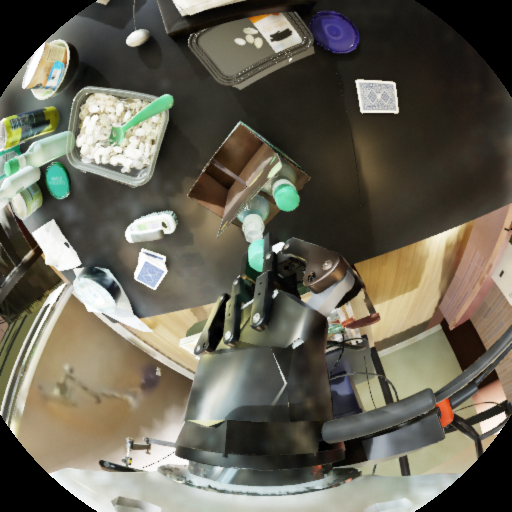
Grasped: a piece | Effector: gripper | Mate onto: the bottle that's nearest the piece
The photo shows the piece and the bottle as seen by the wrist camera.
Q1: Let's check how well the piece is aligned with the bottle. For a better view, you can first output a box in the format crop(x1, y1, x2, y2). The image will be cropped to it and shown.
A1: crop(190, 190, 290, 290)
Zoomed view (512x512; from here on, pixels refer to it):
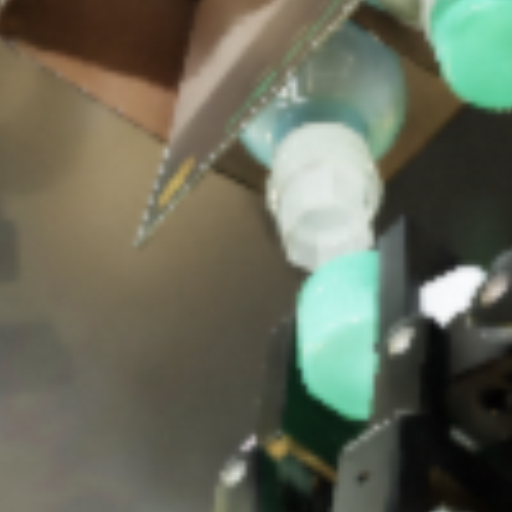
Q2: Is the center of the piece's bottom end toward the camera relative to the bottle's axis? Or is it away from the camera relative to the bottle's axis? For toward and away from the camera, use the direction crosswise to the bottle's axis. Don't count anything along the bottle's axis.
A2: Toward
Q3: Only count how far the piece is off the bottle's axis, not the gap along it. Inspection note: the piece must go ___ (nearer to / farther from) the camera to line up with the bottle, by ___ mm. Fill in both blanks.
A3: Farther from, 5.9 mm
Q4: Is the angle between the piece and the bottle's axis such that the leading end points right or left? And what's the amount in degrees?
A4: Left, 1°
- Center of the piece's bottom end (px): (363, 304)
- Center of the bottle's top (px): (327, 238)
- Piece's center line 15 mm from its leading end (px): (370, 354)
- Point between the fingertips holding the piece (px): (375, 306)
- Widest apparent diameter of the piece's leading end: 129 px
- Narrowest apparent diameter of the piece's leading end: 103 px
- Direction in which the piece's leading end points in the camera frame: [-0.05, -0.62, 0.78]
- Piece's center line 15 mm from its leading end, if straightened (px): (369, 354)
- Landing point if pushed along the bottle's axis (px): (354, 212)
